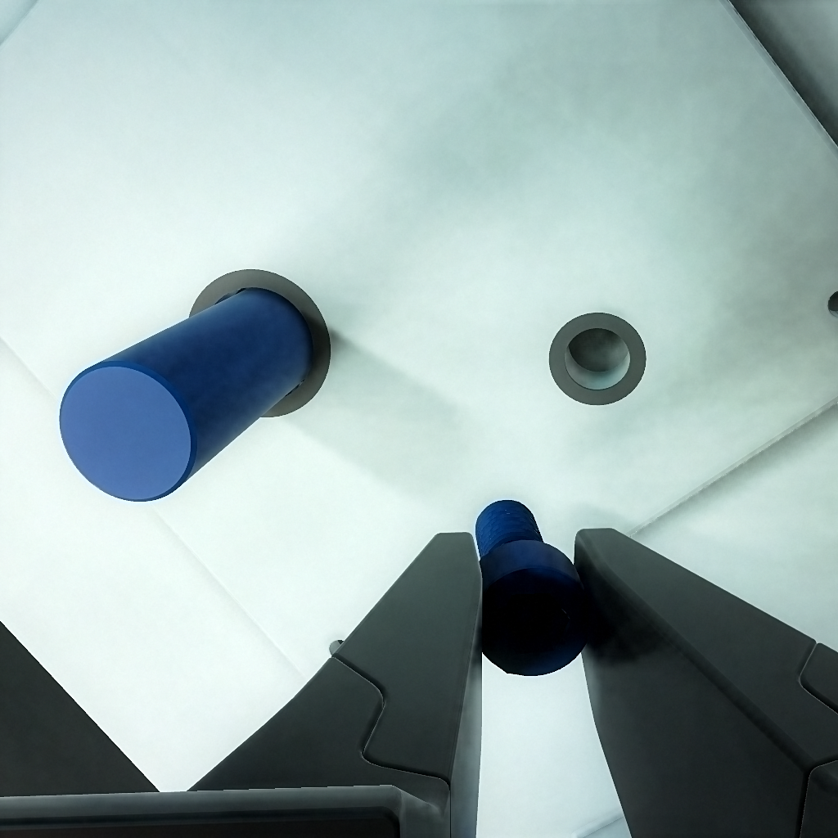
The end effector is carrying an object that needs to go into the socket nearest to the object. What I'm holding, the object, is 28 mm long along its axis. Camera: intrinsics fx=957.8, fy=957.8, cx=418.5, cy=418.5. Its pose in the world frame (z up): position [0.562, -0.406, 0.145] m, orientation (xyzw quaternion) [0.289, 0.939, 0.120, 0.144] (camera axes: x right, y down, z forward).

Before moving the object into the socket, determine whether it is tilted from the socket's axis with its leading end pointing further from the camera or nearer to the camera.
Further
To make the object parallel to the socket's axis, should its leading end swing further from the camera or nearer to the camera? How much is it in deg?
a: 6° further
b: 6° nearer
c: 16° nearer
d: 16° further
b
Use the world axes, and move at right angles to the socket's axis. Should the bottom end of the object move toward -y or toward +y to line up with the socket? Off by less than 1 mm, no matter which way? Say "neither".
-y
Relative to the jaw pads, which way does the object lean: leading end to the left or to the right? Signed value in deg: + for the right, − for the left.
0
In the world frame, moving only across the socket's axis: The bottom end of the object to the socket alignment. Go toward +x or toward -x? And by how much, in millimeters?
20 mm -x
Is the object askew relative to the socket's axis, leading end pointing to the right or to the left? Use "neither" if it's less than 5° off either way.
Left
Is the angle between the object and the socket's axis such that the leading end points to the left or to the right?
Left
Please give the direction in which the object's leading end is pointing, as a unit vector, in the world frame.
[0.22, -0.07, -0.97]
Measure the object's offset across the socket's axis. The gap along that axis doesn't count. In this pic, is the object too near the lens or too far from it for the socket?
Too far
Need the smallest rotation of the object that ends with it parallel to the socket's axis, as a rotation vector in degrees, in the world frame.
[4, 13, 0]
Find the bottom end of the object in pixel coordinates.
(505, 526)
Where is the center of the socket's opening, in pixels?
(596, 359)
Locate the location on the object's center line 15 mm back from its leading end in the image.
(518, 572)
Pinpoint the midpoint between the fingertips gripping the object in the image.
(510, 575)
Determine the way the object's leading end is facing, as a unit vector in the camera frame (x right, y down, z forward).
[-0.02, -0.25, 0.97]
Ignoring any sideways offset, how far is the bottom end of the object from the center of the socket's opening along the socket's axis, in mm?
Can't tell exactly from nearly end-on: probably 2 to 17 mm. A side view would settle it.
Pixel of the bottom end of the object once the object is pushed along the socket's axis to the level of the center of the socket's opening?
(515, 489)
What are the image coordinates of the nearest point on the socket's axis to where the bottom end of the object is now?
(593, 386)
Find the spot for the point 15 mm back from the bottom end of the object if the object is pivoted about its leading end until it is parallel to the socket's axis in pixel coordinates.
(490, 579)
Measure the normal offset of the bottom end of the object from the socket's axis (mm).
23
